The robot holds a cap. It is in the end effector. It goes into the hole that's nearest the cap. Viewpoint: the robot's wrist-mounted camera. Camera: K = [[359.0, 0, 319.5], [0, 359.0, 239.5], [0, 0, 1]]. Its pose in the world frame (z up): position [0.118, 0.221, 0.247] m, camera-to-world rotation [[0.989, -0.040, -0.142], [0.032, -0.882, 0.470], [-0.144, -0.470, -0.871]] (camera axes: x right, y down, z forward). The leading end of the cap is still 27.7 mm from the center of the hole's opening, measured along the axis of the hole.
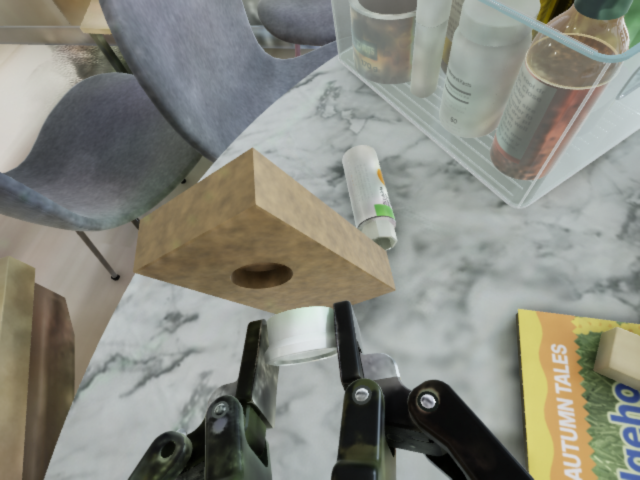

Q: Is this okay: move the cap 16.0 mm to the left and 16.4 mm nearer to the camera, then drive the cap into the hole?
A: No. That move goes the wrong way. Tilt the cap's back end 2.7 degrees to the left and 3.9 degrees nearer to the camera, pivoting on its leading end. Shift the cap 16.0 mm to the left and 16.4 mm further from the camera. Then guide it straight in.
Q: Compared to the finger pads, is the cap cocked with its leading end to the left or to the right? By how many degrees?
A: 0.3 degrees left
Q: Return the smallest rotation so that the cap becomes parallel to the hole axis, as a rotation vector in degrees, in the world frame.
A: [-4, -1, -2]
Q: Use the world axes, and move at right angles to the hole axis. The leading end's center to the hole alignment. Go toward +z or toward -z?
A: -z
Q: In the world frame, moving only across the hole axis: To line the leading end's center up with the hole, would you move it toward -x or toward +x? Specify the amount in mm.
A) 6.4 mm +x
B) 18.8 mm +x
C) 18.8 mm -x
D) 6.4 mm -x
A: C
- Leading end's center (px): (300, 316)
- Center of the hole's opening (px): (262, 276)
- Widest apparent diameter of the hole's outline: 63 px
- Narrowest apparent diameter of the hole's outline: 26 px
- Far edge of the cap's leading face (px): (299, 324)
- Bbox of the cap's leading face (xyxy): [266, 306, 333, 325]
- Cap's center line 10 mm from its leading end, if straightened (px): (303, 340)
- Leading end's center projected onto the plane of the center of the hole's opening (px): (294, 258)
